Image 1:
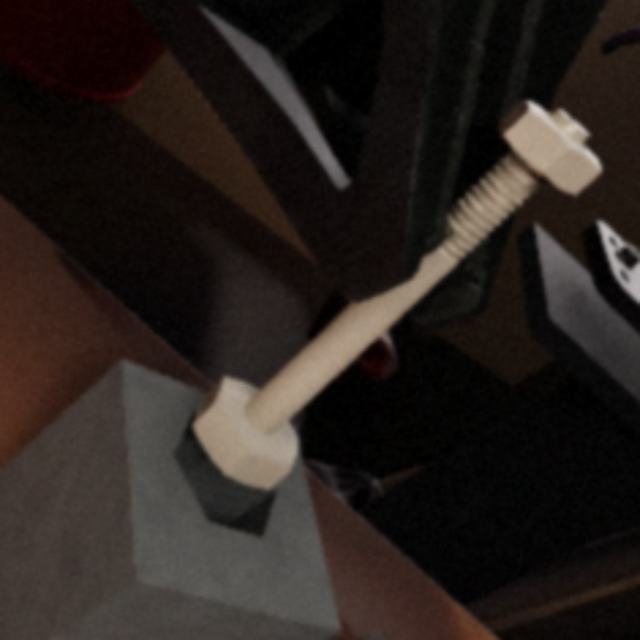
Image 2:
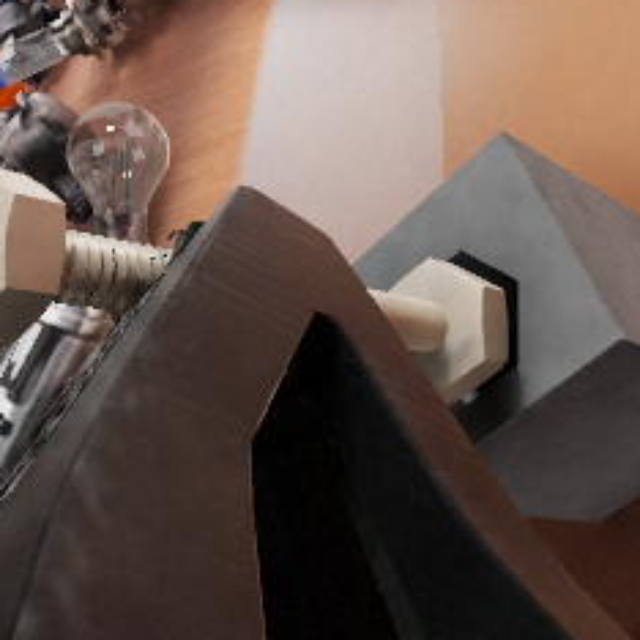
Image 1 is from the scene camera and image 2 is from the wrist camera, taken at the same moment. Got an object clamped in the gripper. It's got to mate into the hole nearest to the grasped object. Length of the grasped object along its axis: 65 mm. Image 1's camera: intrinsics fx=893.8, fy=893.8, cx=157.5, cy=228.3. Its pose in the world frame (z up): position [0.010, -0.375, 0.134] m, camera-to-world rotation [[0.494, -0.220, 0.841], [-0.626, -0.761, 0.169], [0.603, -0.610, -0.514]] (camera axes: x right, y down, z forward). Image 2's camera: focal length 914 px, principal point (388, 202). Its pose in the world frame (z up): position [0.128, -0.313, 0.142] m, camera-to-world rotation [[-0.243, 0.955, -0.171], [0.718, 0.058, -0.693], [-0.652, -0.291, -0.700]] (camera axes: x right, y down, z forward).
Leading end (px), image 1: (233, 444)
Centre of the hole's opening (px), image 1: (226, 473)
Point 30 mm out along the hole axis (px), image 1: (370, 367)
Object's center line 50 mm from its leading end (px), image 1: (478, 212)
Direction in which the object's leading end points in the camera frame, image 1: [-0.59, 0.69, 0.42]
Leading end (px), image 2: (457, 331)
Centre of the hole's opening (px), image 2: (459, 328)
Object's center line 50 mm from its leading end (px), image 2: (123, 276)
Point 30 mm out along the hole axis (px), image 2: (290, 273)
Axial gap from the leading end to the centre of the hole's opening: 3.7 mm
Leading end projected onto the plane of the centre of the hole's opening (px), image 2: (474, 337)
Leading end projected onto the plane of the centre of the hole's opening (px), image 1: (217, 456)
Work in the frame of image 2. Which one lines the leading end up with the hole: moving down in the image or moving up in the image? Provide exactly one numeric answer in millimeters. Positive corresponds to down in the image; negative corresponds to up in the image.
-0.5
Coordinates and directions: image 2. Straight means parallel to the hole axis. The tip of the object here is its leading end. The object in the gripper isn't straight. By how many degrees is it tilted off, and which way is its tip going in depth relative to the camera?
5.4°, tip away from the camera
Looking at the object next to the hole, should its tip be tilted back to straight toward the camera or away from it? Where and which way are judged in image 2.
Its tip should be tilted back toward the camera.
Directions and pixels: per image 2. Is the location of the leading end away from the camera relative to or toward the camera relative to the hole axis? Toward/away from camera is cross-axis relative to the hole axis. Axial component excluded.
Toward
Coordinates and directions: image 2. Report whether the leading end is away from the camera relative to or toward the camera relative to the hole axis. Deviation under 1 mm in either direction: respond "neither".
Toward
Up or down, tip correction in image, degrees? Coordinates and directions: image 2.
Down 4.6°
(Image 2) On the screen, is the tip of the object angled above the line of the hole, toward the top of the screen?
Yes
